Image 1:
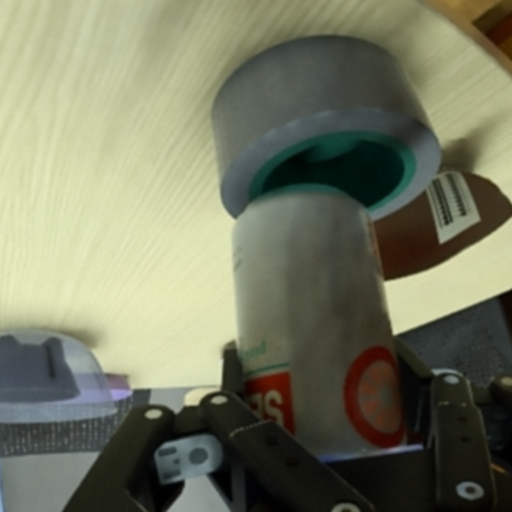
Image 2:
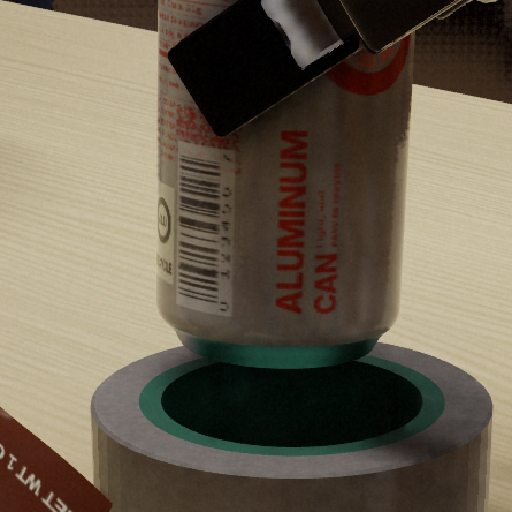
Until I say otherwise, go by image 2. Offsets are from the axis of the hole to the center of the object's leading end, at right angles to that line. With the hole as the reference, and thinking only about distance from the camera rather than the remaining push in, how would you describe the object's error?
Further from the camera than the target
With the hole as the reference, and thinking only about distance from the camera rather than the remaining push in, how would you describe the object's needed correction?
Closer to the camera
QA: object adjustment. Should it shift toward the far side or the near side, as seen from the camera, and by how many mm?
Near side, 16.9 mm
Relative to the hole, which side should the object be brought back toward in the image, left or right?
Right
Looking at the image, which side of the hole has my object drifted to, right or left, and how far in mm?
Left, 3.6 mm
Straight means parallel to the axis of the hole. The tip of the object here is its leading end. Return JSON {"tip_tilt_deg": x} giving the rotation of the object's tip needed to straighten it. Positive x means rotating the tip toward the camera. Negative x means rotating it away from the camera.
{"tip_tilt_deg": -4}
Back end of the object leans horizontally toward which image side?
Right
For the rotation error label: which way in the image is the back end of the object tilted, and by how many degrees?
Right, 2°
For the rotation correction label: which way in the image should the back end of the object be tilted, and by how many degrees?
Left, 2°
